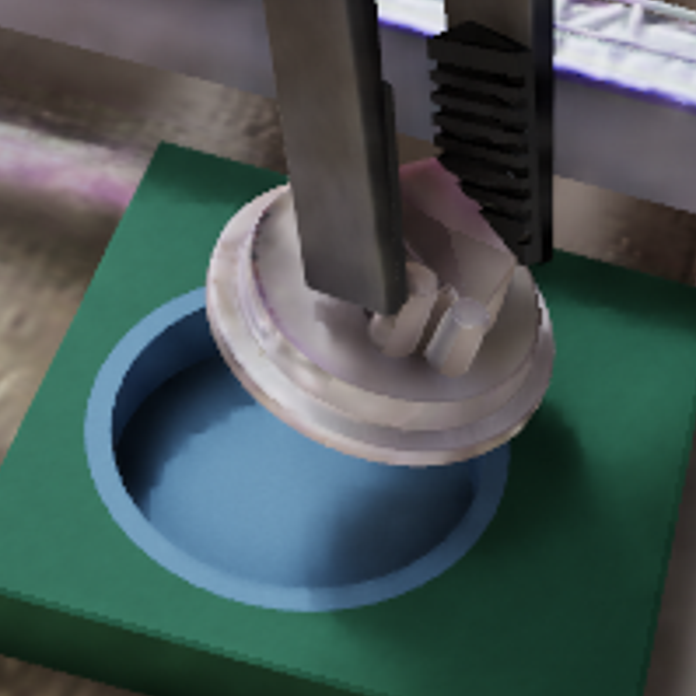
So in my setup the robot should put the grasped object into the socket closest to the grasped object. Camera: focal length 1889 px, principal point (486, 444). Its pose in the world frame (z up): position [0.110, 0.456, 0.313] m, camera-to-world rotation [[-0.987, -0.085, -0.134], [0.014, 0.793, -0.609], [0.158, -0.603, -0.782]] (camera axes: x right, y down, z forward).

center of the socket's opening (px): (300, 431)
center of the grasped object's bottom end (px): (380, 323)
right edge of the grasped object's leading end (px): (547, 370)
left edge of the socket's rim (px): (113, 402)
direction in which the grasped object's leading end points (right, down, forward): [-0.32, 0.59, 0.74]
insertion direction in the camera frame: [-0.16, 0.60, 0.78]
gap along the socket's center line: 23 mm
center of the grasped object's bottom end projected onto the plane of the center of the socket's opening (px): (366, 400)

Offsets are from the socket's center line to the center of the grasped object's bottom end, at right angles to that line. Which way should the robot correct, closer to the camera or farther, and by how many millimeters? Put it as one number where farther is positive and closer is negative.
-10 mm

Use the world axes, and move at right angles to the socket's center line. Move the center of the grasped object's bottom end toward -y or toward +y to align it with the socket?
+y

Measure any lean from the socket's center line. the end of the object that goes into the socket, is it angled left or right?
left

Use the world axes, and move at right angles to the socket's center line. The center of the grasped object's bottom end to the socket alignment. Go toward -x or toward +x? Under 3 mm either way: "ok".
+x

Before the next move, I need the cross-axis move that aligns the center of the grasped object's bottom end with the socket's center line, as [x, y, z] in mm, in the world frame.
[12.6, 9.2, 0.0]

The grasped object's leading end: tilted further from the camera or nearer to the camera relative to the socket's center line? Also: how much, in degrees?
nearer, 1°

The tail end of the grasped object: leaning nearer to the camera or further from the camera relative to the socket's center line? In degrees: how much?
further, 1°

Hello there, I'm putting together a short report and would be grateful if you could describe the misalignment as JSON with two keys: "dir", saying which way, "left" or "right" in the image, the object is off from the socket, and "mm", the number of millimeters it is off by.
{"dir": "right", "mm": 12}

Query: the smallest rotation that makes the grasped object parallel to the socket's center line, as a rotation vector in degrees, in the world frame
[-1, 10, 0]
